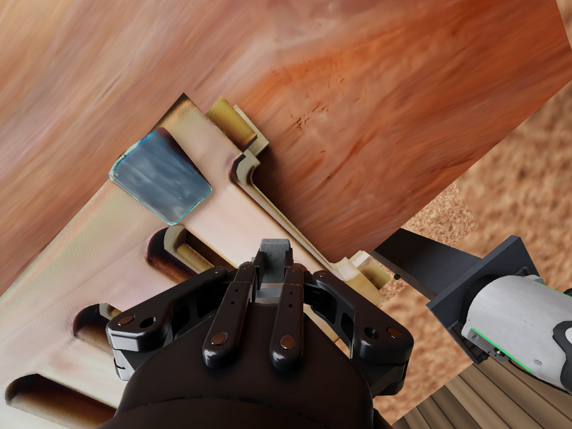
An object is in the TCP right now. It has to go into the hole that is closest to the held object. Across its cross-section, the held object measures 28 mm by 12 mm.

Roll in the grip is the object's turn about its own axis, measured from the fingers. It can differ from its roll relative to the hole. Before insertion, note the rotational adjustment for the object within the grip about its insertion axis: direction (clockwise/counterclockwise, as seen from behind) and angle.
Clockwise, 5.9°
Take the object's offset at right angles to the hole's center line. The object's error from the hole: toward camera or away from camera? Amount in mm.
Away from camera, 6.6 mm.
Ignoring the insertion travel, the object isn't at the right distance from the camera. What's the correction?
Bring it closer to the camera.
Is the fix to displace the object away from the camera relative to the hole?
No
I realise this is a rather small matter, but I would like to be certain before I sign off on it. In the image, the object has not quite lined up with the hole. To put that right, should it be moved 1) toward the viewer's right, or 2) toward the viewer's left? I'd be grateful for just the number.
2
